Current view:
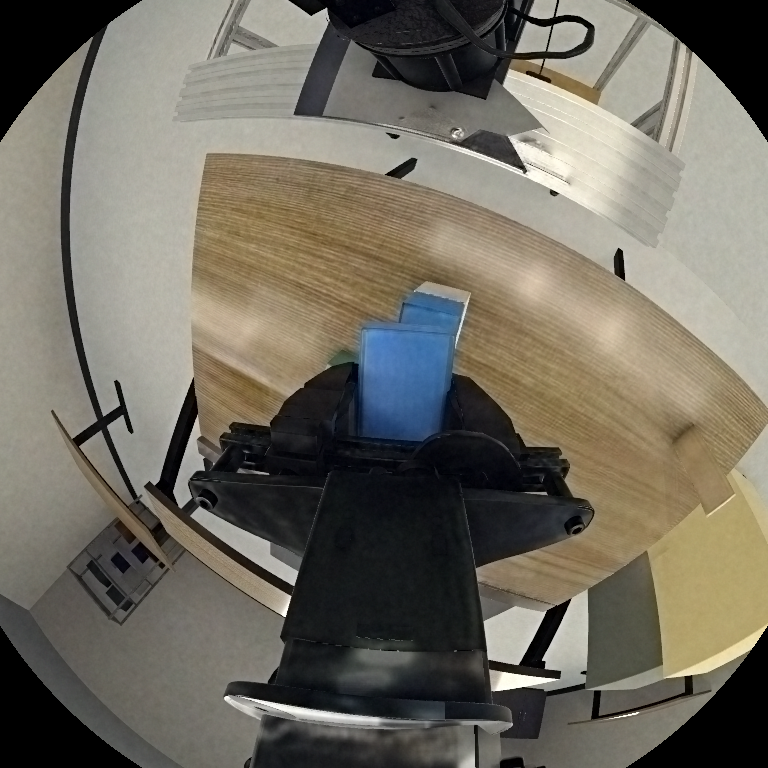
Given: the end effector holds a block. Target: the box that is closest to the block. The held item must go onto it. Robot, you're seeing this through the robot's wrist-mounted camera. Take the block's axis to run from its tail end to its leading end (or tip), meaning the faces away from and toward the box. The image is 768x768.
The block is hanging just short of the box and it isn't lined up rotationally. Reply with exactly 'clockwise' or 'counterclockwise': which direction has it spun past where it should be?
counterclockwise

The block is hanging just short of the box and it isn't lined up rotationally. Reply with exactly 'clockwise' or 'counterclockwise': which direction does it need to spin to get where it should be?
clockwise

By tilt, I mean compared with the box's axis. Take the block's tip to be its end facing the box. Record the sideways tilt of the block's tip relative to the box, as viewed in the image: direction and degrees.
Left, 16.9°

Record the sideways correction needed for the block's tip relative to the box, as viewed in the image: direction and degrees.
Right, 16.9°

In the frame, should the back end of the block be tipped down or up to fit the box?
down

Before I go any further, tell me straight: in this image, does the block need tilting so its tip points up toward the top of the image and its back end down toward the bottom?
Yes

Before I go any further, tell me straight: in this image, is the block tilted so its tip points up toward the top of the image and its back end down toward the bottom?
No
